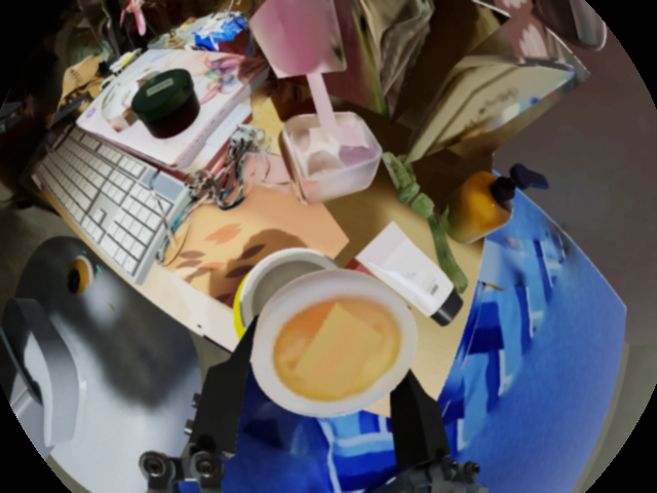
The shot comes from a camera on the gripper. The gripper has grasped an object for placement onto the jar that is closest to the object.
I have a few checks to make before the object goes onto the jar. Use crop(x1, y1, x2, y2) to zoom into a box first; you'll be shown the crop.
crop(170, 173, 490, 493)
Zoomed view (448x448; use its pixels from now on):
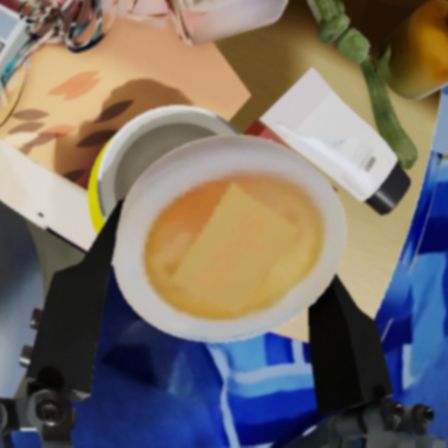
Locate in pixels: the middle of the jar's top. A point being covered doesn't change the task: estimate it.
(178, 186)
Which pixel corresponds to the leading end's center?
(227, 237)
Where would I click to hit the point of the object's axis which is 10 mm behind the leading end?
(233, 254)
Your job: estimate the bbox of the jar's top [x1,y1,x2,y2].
[97, 106, 261, 267]
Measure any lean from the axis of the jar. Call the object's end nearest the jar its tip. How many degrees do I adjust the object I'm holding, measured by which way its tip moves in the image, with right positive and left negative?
6°
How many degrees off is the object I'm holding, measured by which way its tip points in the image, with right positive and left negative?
-6°
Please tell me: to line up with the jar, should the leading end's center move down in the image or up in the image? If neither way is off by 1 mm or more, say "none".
up
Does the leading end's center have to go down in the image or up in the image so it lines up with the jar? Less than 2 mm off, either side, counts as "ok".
up
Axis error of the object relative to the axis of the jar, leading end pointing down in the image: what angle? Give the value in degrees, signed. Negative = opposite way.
-26
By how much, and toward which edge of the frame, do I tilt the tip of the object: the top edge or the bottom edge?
26° toward the bottom edge
